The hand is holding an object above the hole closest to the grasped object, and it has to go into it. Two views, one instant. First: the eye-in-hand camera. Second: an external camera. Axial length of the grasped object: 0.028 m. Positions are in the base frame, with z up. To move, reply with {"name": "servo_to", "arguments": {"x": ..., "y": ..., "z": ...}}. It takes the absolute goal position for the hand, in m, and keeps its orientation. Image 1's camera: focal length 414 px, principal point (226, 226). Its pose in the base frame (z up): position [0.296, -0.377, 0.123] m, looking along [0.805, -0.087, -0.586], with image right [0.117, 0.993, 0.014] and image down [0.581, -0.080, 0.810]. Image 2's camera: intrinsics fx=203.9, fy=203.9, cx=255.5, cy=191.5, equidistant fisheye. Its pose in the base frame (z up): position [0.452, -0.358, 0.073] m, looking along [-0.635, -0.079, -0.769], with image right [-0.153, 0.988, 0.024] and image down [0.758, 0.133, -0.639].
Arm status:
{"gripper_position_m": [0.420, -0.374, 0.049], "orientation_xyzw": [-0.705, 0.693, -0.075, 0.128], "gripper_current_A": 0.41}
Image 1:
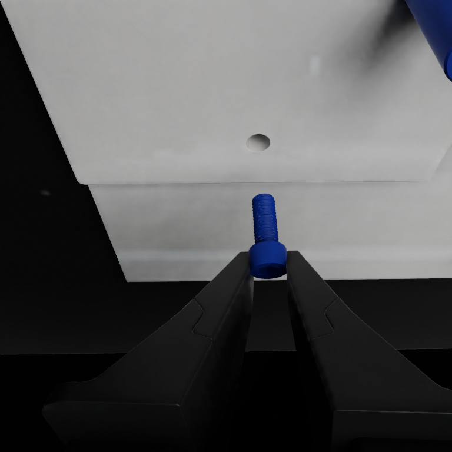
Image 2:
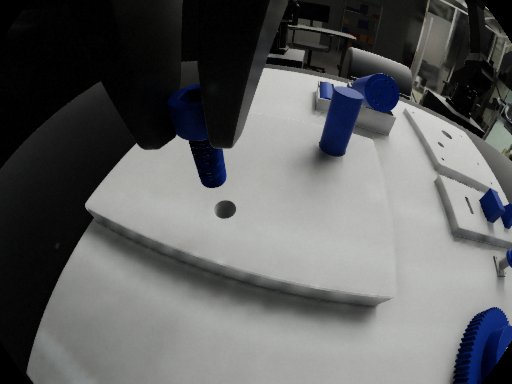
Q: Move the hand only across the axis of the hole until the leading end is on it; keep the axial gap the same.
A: {"name": "servo_to", "arguments": {"x": 0.415, "y": -0.374, "z": 0.049}}

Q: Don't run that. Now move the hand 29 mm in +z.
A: {"name": "servo_to", "arguments": {"x": 0.420, "y": -0.374, "z": 0.078}}
